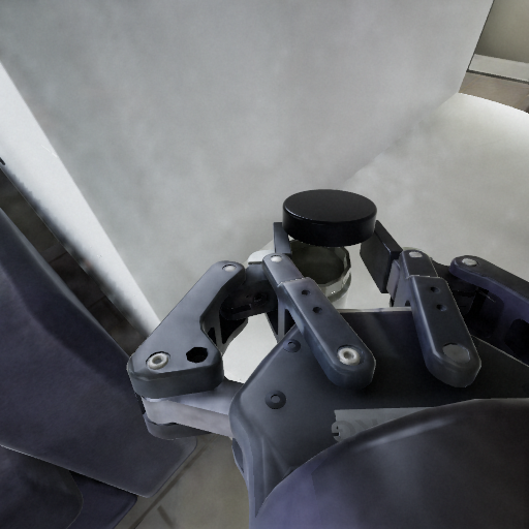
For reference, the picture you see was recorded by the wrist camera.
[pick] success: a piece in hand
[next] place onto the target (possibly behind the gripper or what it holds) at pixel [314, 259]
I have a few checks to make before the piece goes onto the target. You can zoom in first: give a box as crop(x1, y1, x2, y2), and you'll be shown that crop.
crop(260, 150, 430, 320)
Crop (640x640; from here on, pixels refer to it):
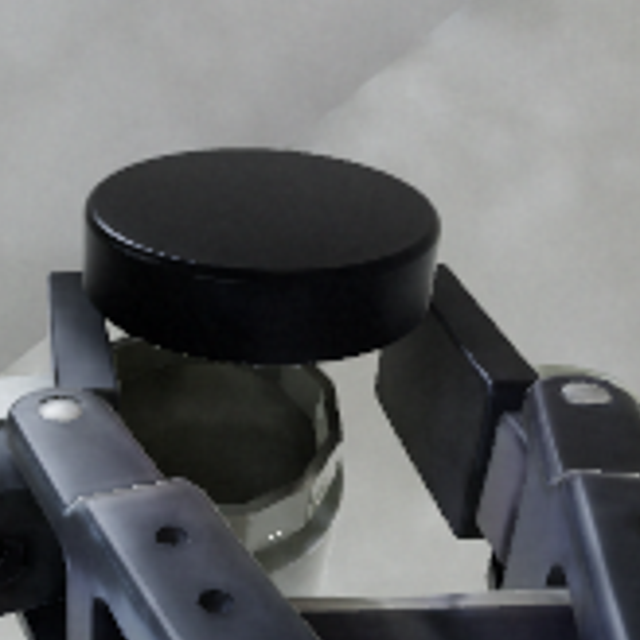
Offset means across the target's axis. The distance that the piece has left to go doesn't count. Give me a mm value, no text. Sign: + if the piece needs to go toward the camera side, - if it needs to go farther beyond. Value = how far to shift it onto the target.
4.2
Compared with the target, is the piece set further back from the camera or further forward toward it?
Further back
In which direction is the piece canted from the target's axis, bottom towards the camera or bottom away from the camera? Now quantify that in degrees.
18.1° towards
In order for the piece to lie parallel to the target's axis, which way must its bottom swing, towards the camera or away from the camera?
away
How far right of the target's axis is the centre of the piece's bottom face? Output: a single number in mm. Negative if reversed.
4.7
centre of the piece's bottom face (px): (252, 286)
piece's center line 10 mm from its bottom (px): (258, 216)
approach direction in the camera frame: [0.07, 0.65, 0.76]
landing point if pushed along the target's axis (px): (240, 392)
